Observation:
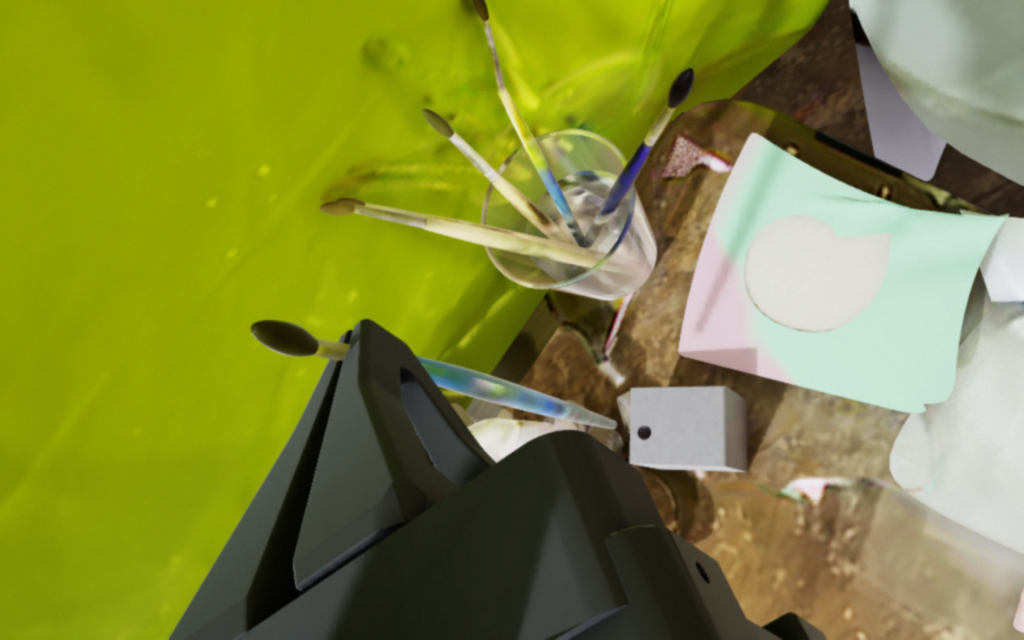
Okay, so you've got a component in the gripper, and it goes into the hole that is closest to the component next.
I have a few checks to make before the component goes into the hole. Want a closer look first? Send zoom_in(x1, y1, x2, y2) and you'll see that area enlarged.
zoom_in(580, 370, 680, 470)
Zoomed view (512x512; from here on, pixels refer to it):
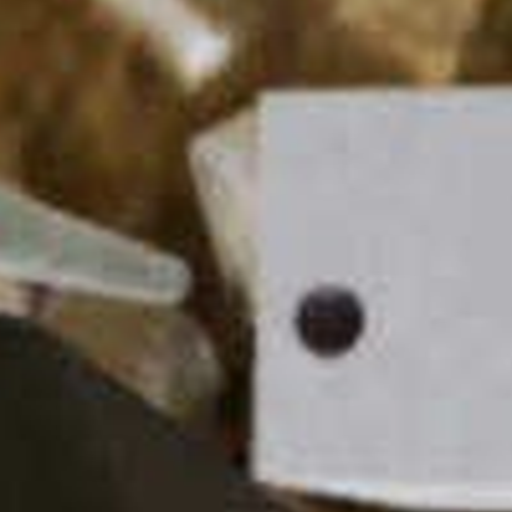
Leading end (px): (168, 281)
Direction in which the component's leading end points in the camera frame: [0.44, 0.21, 0.87]
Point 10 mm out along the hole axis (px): (291, 308)
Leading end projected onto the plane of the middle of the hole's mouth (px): (291, 317)
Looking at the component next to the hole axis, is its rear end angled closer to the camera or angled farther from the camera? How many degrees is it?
1° closer
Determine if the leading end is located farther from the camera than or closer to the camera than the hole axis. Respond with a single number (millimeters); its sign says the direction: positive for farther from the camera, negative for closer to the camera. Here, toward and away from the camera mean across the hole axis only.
3.2
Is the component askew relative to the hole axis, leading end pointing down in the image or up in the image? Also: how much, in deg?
0°
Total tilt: 1°
